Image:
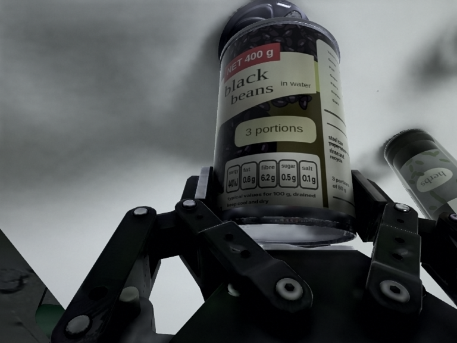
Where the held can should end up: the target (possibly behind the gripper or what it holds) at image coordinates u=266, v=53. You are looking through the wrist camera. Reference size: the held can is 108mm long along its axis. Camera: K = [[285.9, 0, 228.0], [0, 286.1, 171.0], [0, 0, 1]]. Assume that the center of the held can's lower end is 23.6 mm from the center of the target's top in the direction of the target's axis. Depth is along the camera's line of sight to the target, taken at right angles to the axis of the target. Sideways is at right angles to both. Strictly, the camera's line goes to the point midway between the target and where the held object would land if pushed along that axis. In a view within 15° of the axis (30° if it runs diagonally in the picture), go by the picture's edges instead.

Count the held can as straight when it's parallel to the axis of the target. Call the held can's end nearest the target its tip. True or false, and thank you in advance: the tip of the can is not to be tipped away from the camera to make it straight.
False

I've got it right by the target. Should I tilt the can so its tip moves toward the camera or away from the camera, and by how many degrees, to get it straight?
Tip away from the camera, 22°

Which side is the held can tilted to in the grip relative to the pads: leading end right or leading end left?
Right

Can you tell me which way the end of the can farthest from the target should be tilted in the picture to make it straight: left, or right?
Right

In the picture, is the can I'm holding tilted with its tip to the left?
No
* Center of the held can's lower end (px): (277, 66)
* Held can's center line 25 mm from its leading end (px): (278, 99)
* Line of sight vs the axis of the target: 23°
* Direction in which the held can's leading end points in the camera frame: [0.05, -0.93, 0.35]
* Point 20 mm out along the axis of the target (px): (270, 64)
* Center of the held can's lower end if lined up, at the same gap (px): (271, 67)
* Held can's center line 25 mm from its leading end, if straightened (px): (285, 84)
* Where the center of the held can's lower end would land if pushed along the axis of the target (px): (271, 52)
